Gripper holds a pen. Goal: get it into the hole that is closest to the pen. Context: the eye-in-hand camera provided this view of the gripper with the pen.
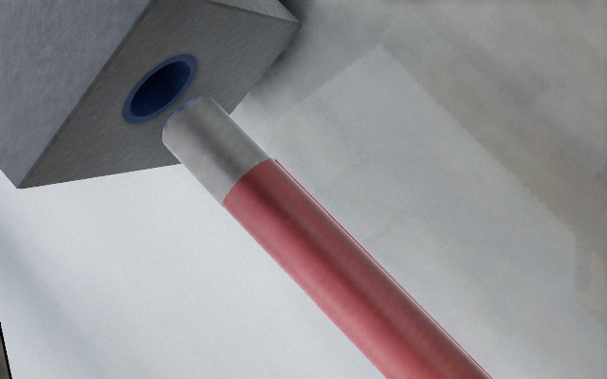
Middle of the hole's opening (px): [160, 89]
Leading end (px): [184, 117]
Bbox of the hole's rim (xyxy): [130, 60, 190, 116]
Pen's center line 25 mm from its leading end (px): [285, 221]
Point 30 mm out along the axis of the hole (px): [281, 219]
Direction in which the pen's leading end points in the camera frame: [-0.69, -0.70, 0.18]
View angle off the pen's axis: 69°
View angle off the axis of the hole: 66°
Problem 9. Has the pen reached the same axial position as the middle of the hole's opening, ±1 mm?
No
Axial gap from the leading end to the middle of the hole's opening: 5 mm
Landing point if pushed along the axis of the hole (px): [164, 96]
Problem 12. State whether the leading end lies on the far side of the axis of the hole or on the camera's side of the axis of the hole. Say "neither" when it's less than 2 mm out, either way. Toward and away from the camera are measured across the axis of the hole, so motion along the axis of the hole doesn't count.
Far side
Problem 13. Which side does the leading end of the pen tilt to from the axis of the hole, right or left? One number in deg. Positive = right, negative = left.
-1
